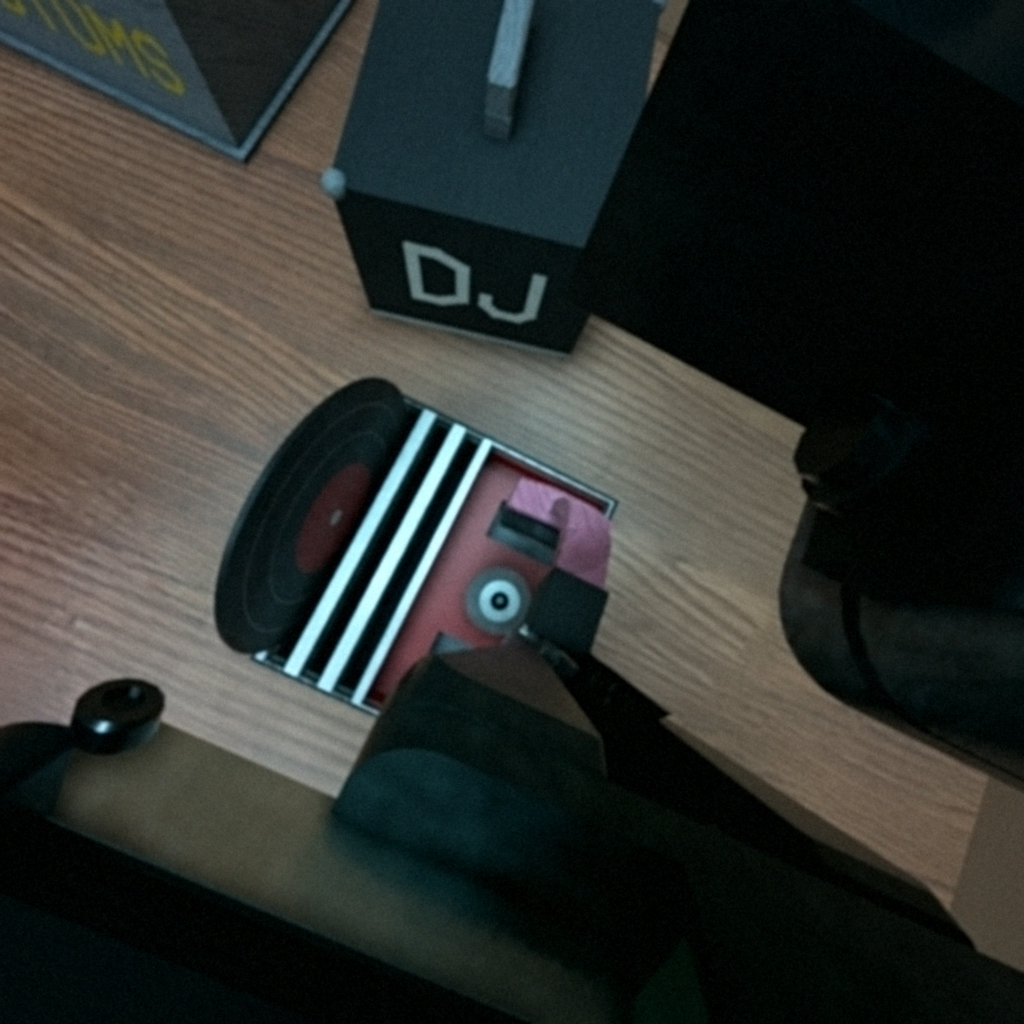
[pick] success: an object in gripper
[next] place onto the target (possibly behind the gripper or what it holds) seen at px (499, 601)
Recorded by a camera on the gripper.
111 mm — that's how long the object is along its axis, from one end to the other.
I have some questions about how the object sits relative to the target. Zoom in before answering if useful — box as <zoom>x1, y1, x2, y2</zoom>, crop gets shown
<zoom>330, 460, 640, 770</zoom>
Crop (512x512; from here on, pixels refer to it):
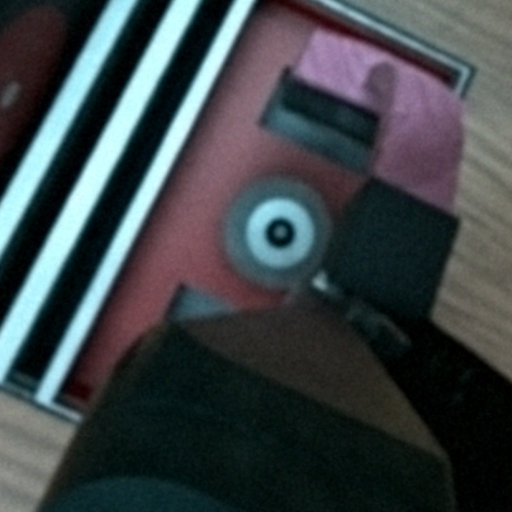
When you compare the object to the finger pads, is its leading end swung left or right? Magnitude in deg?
0.0 degrees
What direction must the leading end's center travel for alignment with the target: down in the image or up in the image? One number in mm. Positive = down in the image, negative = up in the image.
0.2
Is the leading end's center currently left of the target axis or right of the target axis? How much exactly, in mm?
0.1 mm right
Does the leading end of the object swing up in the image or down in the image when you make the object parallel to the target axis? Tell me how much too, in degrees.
5.3 degrees down
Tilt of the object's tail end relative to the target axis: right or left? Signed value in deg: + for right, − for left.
-1.3
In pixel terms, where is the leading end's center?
[291, 239]
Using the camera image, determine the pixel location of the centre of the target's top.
[280, 233]
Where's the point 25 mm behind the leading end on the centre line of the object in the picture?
[298, 255]
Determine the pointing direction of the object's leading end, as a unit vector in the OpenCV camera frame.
[-0.09, 0.04, 1.00]
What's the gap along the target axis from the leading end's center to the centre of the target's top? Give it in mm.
Hard to tell from nearly end-on: probably 23 to 50 mm. A look from the side would settle it.
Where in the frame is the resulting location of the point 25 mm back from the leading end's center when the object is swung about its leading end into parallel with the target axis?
[301, 245]
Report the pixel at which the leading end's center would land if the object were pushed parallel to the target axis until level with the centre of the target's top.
[280, 232]
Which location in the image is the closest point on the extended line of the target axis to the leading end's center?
[290, 240]
